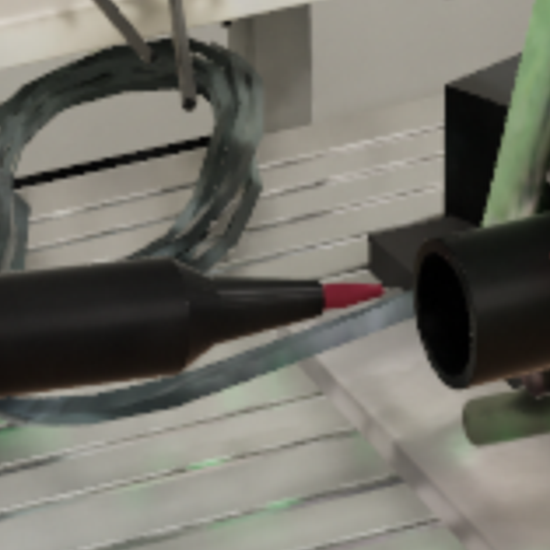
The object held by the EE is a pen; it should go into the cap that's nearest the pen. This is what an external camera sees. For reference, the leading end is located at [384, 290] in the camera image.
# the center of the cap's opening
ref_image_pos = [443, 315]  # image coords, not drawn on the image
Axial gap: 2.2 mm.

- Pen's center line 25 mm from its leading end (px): [47, 329]
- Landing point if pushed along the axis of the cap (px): [413, 283]

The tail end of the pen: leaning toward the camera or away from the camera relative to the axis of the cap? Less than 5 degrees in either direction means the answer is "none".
none

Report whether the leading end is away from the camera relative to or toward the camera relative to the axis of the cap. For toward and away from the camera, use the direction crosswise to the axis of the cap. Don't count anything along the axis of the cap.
Away

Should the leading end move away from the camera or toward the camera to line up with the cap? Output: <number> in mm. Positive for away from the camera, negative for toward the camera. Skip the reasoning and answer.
-4

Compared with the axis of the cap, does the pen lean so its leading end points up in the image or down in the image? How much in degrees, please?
Down, 6 degrees

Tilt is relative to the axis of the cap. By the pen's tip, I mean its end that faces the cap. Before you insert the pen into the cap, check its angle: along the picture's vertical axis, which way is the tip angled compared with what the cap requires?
Down
